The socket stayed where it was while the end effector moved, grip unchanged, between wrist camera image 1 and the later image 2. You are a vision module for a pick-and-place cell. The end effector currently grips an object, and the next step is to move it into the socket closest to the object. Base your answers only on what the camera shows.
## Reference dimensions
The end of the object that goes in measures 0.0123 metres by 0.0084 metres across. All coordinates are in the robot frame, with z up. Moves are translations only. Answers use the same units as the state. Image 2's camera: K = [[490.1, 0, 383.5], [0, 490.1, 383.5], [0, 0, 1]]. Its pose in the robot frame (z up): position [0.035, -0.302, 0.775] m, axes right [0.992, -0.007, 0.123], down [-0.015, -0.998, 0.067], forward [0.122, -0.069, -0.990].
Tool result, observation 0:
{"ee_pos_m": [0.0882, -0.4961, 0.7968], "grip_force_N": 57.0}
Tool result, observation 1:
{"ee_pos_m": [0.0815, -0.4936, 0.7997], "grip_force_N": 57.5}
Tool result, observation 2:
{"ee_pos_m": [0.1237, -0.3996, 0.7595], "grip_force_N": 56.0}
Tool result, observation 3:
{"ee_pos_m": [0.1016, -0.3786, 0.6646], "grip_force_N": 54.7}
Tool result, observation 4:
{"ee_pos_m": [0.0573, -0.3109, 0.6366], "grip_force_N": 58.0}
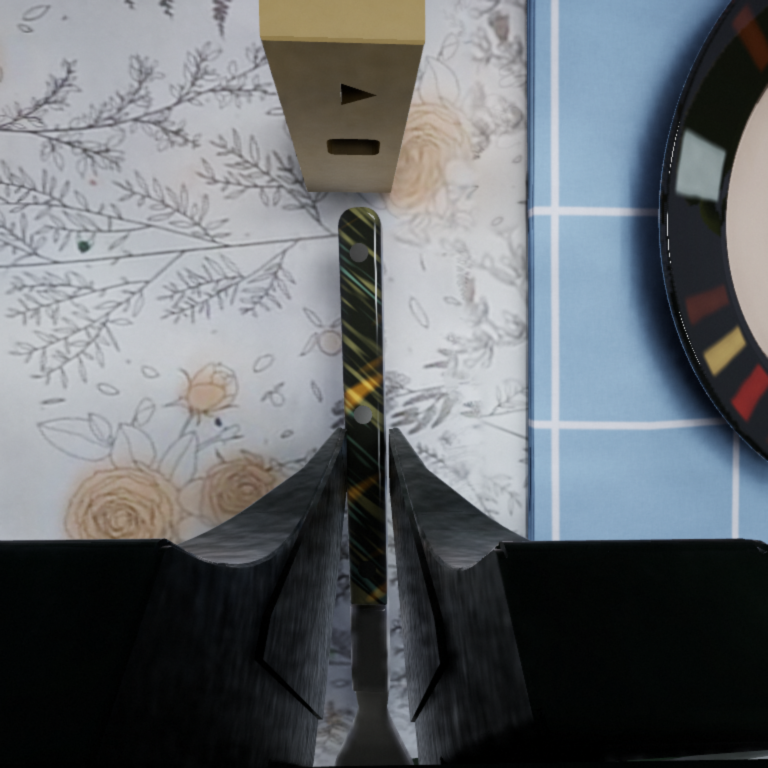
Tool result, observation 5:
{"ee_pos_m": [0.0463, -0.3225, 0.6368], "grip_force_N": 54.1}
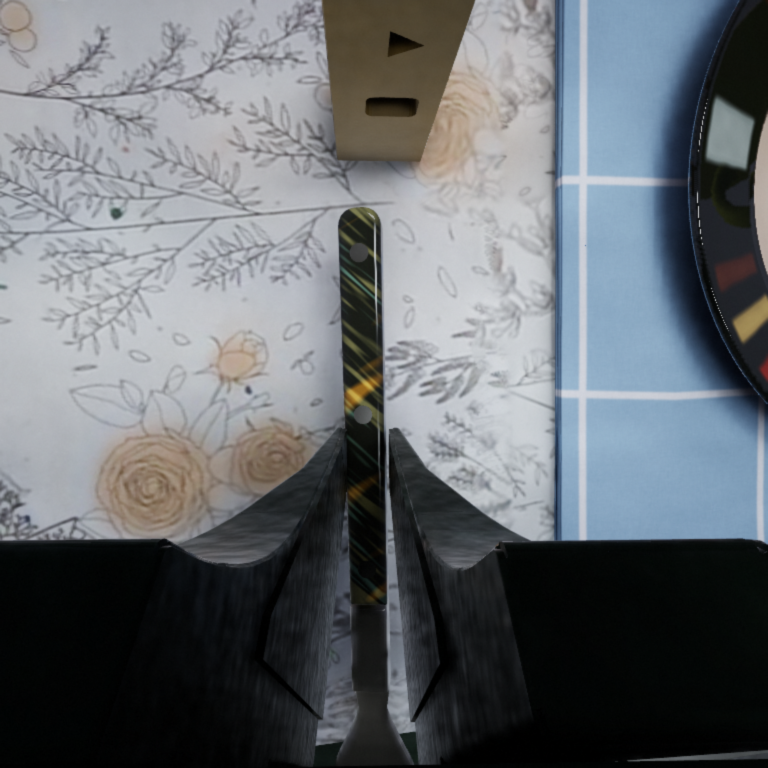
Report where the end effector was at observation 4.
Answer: [0.0573, -0.3109, 0.6366]
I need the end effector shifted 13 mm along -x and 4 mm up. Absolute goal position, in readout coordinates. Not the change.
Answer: [0.0333, -0.3225, 0.6408]
